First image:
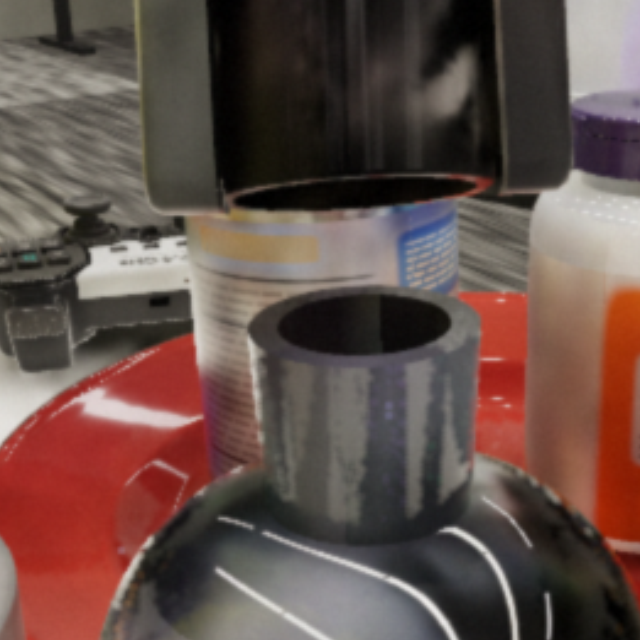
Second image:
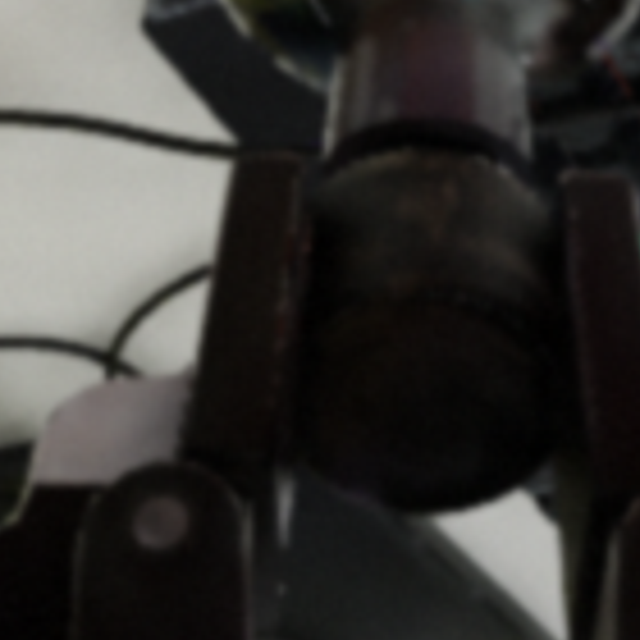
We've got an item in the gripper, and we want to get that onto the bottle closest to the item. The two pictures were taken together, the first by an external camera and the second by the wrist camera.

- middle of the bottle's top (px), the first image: (363, 322)
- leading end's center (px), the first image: (354, 195)
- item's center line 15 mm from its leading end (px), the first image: (344, 39)
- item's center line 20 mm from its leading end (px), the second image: (422, 406)
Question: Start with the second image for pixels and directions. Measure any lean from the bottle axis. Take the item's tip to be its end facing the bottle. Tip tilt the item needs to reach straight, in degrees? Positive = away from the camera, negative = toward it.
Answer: -21°
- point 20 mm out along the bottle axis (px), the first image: (356, 114)
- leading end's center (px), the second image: (423, 260)
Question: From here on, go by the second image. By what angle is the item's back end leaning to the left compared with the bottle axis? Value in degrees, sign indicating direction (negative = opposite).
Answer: -1
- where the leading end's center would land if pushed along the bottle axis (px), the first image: (358, 310)
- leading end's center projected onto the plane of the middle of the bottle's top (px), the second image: (426, 159)
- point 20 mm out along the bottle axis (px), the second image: (422, 358)
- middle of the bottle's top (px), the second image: (426, 178)
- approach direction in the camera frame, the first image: [0.04, 0.94, 0.33]
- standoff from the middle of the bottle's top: 11.6 mm
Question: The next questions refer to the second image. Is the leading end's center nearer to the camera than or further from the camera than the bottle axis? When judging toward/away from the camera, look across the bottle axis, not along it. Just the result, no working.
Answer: nearer
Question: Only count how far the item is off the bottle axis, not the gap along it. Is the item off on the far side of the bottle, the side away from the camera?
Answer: No
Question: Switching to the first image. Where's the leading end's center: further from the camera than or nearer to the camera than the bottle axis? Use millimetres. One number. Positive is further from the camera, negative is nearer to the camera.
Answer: 3.5
